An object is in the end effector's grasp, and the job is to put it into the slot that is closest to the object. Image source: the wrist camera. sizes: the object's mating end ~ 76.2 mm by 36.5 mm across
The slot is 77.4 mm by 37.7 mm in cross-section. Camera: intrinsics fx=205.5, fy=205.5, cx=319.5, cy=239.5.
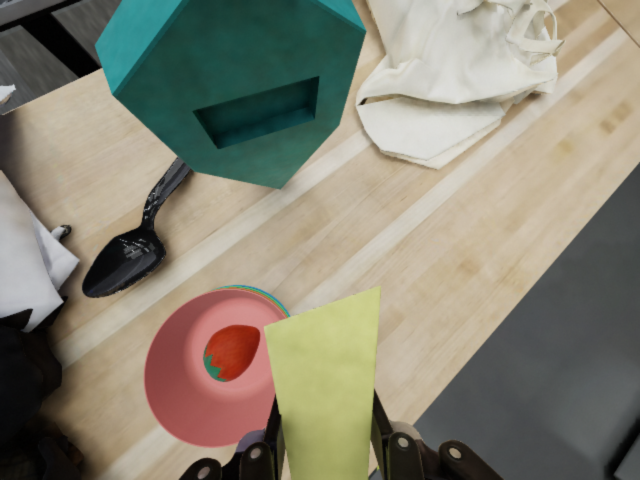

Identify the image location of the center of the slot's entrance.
[264, 116]

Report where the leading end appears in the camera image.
[323, 306]

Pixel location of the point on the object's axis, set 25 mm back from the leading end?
[335, 344]

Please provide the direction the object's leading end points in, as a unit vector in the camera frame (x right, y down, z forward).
[-0.32, -0.89, 0.32]

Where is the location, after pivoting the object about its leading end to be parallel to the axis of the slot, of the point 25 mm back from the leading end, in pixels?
[337, 340]

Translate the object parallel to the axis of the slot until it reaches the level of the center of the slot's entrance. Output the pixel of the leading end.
[254, 136]

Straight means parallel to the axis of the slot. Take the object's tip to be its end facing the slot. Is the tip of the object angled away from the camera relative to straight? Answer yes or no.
yes

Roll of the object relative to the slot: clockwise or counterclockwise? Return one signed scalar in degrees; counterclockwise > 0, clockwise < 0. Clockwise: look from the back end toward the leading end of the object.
2

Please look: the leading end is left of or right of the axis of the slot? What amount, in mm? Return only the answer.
12 mm left

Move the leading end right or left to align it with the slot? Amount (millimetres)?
12 mm right

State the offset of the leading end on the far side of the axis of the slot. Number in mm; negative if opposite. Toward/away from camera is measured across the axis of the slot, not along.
16

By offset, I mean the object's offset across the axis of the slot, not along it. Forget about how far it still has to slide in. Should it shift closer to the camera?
Yes
